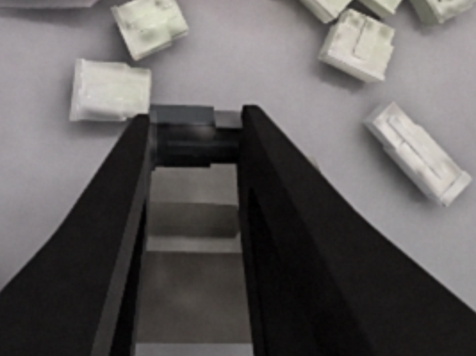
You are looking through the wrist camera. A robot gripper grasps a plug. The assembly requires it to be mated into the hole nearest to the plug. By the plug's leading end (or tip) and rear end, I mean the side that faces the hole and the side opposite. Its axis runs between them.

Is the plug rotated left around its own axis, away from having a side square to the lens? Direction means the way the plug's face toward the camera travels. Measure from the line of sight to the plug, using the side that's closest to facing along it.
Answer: No
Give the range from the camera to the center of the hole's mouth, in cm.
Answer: 9.4 cm
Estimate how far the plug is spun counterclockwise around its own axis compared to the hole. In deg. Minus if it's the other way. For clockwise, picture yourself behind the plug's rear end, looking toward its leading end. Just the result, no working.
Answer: 0.9
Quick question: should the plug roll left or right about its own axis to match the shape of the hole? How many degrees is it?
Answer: 0.9° left
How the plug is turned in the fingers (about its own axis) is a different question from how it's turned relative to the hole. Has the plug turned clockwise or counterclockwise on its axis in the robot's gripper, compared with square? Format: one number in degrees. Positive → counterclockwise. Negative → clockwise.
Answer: -0.2
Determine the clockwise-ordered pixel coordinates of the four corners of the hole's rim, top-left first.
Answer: (142, 201), (237, 203), (242, 238), (137, 236)
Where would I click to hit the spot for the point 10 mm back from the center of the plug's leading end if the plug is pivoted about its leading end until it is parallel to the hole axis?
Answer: (196, 119)
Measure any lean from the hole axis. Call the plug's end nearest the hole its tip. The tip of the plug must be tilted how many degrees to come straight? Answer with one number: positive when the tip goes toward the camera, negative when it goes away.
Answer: +7.4°
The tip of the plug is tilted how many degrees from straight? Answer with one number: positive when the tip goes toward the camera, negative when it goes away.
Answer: -7.4°
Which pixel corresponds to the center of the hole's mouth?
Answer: (190, 219)
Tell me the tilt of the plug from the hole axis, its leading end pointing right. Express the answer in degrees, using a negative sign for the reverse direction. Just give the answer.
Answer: -0.9
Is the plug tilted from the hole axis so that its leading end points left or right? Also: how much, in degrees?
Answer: 0.9° left
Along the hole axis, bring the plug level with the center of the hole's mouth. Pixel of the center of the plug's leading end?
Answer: (189, 217)
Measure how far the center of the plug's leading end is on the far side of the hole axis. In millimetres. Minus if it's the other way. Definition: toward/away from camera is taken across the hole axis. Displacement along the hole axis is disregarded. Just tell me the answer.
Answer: 0.4
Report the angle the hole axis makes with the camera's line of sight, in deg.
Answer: 44.3
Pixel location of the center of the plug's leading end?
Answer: (193, 160)
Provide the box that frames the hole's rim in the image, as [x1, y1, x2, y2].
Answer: [137, 201, 242, 238]
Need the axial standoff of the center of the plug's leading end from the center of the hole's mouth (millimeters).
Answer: 15.7
